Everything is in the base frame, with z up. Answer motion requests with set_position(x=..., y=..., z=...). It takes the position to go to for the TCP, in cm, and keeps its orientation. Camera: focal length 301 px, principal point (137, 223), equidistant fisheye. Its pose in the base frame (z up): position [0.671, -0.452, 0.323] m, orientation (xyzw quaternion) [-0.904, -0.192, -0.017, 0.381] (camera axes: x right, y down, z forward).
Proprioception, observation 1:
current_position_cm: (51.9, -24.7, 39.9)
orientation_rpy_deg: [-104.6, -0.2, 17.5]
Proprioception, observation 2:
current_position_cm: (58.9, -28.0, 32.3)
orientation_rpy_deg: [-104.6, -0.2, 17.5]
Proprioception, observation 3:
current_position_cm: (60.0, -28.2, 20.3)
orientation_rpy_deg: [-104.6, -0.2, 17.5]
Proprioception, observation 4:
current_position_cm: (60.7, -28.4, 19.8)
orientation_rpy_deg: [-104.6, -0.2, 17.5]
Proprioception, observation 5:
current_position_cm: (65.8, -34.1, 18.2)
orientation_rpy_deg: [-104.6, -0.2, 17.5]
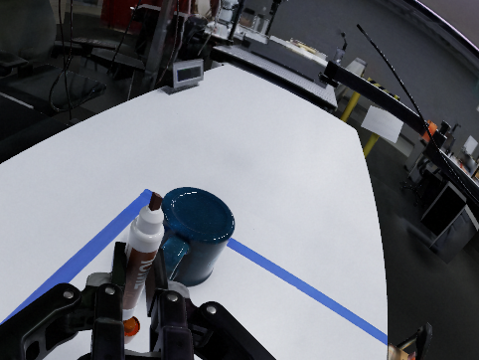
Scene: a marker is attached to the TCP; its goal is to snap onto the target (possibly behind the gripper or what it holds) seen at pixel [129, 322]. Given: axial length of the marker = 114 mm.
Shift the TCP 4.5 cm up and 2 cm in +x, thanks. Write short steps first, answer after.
Now at (65.8, -34.1, 18.2)
Move by (2.0, 0.0, 4.5)
x: 65.8 + 2.0 = 67.8
y: -34.1 + 0.0 = -34.1
z: 18.2 + 4.5 = 22.7
Answer: set_position(x=67.8, y=-34.1, z=22.7)
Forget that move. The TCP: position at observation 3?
(60.0, -28.2, 20.3)
